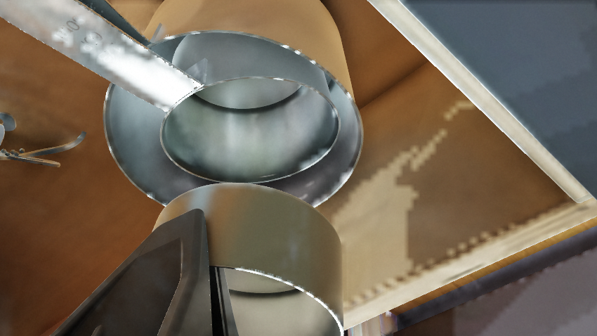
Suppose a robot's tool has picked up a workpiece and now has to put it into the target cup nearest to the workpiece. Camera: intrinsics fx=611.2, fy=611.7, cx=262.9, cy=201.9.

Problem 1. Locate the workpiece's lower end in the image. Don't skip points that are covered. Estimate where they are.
x=247, y=242

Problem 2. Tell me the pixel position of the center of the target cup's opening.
x=234, y=140

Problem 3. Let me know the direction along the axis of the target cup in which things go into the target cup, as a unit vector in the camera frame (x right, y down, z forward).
[0.02, -0.77, 0.64]

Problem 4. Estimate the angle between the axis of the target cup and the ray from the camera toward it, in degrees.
44.3°

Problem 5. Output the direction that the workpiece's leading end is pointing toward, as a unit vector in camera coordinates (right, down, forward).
[0.10, -0.73, 0.68]

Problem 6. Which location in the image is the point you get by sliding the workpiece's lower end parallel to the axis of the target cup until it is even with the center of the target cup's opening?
x=252, y=144

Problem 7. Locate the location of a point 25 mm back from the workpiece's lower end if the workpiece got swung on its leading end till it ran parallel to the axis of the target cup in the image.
x=243, y=319

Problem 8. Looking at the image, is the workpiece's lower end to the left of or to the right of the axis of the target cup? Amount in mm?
right, 6 mm

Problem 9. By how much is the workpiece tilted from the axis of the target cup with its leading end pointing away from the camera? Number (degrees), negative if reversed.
2.4

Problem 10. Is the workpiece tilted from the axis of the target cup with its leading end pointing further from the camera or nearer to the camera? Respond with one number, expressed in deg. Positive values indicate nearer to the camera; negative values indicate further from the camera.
-2.4

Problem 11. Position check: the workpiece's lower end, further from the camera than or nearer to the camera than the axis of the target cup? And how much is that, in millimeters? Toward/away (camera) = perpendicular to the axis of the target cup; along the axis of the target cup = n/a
further, 2 mm

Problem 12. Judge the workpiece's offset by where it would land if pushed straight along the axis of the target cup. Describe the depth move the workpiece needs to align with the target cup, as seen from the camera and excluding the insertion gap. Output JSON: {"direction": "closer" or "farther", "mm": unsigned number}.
{"direction": "closer", "mm": 2}
